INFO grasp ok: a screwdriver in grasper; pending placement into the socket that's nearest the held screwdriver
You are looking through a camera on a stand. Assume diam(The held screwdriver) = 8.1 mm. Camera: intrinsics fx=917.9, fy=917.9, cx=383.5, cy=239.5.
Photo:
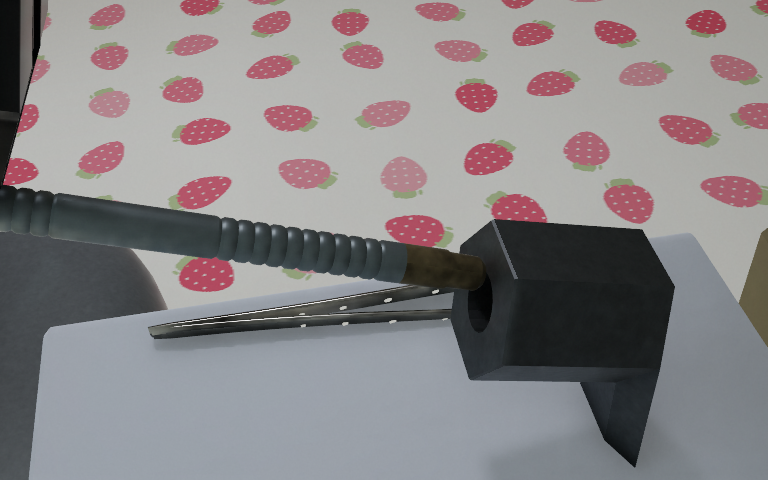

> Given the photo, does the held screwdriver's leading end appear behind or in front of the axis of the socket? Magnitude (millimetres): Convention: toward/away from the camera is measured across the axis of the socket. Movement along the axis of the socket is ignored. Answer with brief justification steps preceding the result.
Leading end at [480, 274], socket at [479, 300]
Gap along the axis ≈ 1.4 mm
Pushed straight in, it lands at [487, 274]
Its miss has a component of 6.3 px toward the viewer
Scale that way ≈ 1.89 px/mm
Offset = 6.3 / 1.89 = 3.3 mm
Answer: in front, 3.3 mm
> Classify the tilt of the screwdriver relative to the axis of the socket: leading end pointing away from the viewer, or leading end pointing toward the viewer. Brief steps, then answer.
Leading end at [480, 274]
50 mm back along its center line: [242, 241]
If it were straight, that would be at [239, 262]
The difference has a component of 1.4 px toward the viewer
At about 0.75 px/mm, that's 1.4 / 0.75 = 1.9 mm
Its back end leans asin(1.9 / 50) = 2° that way, so its leading end points away from the viewer
Answer: away
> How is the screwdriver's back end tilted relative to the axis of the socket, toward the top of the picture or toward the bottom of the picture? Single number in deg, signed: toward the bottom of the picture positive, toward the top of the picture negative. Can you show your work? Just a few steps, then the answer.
Leading end at [480, 274]
50 mm back along its center line: [242, 241]
If it were straight, that would be at [239, 262]
The difference has a component of 20.7 px toward the top of the picture
At about 5.25 px/mm, that's 20.7 / 5.25 = 3.9 mm
Its back end leans asin(3.9 / 50) = 4° that way, so its leading end points toward the bottom of the picture
Answer: -4
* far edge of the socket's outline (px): [467, 300]
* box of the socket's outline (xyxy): [467, 269, 492, 332]
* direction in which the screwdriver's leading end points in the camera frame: [0.94, 0.14, 0.32]
